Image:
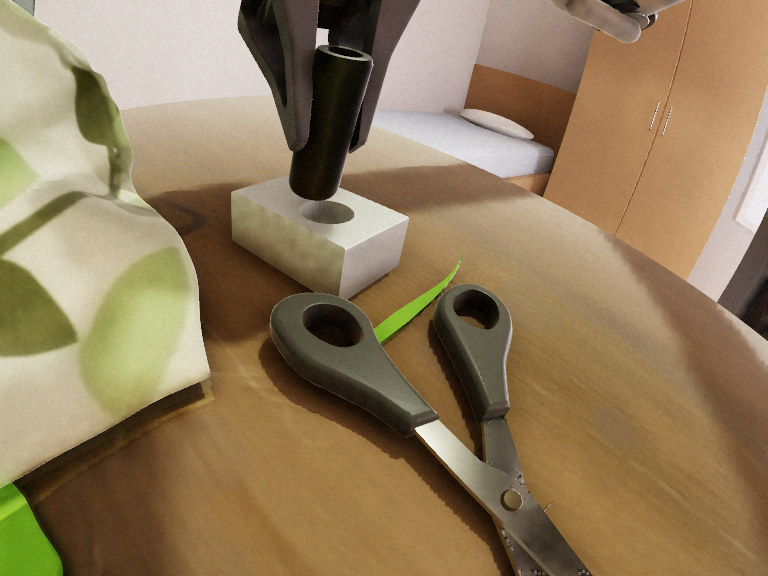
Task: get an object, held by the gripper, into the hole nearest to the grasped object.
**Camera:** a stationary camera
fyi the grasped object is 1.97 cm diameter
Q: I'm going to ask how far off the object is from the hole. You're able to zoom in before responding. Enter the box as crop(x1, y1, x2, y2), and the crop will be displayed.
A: crop(160, 0, 470, 310)
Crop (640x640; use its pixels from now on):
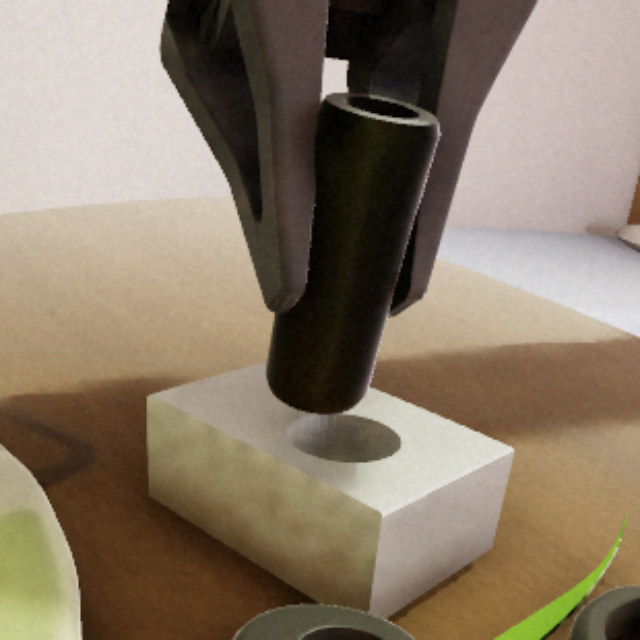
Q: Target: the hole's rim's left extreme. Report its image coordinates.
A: (286, 431)
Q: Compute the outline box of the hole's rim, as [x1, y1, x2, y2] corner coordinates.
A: [286, 413, 401, 462]
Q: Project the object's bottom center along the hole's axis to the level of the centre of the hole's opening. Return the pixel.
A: (312, 417)
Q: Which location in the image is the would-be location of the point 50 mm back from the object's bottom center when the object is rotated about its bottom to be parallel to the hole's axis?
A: (349, 120)
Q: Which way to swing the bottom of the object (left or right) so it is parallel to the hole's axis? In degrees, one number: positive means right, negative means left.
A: 5
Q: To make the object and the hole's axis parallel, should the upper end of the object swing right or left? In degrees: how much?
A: Left, 5°
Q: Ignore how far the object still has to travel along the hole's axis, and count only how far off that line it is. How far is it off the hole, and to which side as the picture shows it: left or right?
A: 6 mm to the left
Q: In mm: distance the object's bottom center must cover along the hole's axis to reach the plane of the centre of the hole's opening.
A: 7 mm
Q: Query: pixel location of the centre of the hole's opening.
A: (344, 436)
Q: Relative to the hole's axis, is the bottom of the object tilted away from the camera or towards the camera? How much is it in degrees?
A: Away, 12°
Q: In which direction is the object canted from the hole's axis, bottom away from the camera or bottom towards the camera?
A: Away
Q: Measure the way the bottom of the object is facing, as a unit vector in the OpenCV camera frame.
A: [-0.28, 0.65, 0.70]
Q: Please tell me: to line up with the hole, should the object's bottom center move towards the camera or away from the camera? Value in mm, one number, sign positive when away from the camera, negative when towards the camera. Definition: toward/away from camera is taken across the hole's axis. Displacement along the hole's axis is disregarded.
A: -7
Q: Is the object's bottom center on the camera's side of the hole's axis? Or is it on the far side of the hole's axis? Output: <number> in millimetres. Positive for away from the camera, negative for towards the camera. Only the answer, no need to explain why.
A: 7
